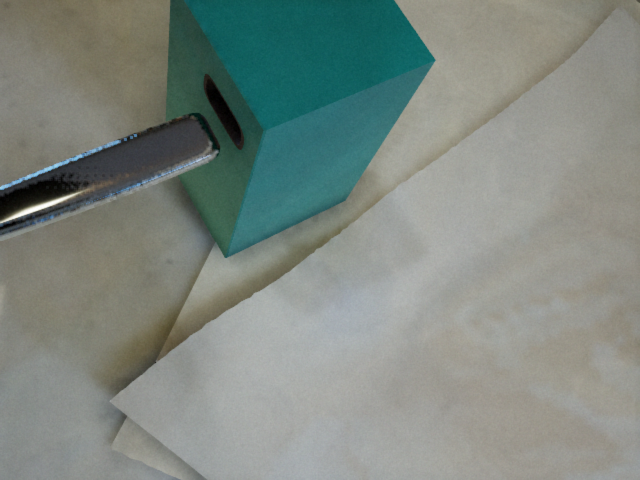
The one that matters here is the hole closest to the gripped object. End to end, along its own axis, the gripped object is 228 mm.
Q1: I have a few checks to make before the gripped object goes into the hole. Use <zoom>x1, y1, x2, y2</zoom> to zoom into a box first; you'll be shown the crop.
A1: <zoom>30, 0, 310, 280</zoom>
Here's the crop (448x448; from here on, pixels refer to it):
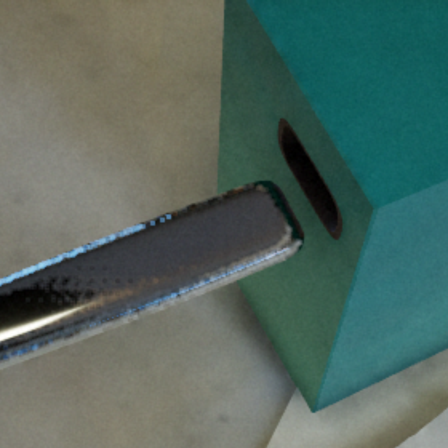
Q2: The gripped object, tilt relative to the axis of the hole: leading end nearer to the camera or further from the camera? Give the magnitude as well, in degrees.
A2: nearer, 5°
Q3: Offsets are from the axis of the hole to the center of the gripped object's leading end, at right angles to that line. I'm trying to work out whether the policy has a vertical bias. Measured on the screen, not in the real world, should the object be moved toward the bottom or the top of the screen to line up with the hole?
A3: Top
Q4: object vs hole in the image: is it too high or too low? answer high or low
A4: low
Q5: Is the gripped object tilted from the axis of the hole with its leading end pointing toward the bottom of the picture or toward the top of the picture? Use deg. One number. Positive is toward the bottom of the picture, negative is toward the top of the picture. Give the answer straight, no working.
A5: 1
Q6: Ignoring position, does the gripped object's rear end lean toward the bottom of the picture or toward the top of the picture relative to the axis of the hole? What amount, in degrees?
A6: up, 1°
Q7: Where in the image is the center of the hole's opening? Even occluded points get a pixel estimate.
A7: [309, 179]
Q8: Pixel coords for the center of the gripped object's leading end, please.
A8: [292, 212]
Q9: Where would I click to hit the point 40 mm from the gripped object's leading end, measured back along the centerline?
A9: [60, 300]
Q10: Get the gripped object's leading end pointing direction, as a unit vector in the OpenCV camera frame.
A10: [0.87, -0.40, 0.29]
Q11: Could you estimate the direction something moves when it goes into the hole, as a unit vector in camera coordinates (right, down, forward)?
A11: [0.83, -0.42, 0.37]
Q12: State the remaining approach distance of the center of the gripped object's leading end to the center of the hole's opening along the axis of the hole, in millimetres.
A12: 5 mm
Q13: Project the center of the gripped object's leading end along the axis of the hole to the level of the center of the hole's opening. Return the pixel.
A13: [318, 201]
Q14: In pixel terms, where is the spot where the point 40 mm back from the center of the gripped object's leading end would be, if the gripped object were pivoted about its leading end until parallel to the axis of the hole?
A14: [63, 303]
